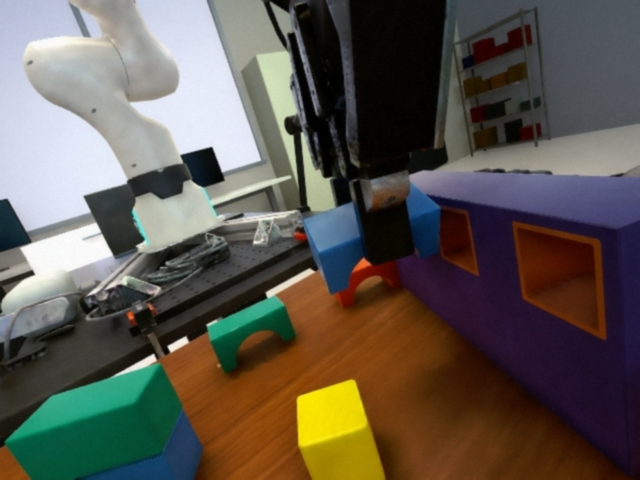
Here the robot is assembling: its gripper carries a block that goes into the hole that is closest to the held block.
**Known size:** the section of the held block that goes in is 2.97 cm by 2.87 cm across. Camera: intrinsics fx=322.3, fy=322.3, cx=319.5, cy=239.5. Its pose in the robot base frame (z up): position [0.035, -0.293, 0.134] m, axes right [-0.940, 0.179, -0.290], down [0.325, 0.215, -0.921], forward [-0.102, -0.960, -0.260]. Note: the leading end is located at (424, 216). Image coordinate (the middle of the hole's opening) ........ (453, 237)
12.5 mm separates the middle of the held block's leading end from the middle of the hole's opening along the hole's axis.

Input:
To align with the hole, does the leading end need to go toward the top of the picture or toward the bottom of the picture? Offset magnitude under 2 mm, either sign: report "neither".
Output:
Down
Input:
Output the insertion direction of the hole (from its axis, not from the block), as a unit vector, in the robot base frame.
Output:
[-1.00, 0.00, 0.00]
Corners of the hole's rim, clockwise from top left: (433, 206), (465, 214), (475, 271), (443, 255)
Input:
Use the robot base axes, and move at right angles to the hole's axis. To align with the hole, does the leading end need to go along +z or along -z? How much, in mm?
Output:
15.9 mm -z
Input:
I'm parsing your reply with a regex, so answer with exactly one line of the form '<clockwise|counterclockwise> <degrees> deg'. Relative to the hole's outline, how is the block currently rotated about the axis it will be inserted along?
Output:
clockwise 24.9 deg
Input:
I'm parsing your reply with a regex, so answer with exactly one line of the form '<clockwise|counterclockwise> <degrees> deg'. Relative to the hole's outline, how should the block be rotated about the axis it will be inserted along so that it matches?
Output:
counterclockwise 24.9 deg
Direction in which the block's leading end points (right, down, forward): [0.93, -0.35, 0.10]
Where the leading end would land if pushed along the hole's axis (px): (445, 208)
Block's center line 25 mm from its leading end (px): (380, 232)
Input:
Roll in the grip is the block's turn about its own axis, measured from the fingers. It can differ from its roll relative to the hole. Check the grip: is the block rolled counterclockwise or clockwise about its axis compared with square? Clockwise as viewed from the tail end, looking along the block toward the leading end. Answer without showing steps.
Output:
Clockwise
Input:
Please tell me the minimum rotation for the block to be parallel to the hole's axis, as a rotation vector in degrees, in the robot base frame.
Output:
[0, -2, 0]
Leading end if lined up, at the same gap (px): (432, 245)
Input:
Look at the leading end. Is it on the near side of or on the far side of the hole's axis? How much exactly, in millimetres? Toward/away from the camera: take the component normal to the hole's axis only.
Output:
3.6 mm to the near side
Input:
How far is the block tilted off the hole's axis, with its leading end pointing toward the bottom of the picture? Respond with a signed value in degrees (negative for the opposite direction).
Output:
-1.5
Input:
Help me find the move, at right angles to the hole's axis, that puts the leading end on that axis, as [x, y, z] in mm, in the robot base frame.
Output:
[0.0, 1.9, -15.9]
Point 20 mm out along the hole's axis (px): (419, 249)
